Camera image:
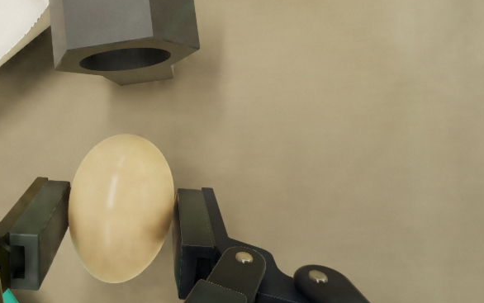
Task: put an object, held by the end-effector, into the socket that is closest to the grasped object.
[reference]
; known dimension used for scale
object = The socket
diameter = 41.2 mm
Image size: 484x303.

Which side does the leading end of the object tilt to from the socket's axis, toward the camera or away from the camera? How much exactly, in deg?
toward, 9°
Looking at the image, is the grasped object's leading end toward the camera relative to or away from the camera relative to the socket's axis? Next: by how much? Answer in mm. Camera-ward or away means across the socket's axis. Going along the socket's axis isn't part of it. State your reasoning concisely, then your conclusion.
Leading end at (132, 134), socket at (125, 60)
Gap along the axis ≈ 33.9 mm
Pushed straight in, it lands at (123, 53)
Its miss has a component of 7.2 px toward the camera
Scale that way ≈ 0.55 px/mm
Offset = 7.2 / 0.55 = 13.1 mm
Final answer: toward, 13.1 mm
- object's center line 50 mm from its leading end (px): (113, 255)
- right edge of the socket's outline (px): (171, 55)
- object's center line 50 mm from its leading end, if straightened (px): (145, 262)
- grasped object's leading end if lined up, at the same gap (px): (133, 135)
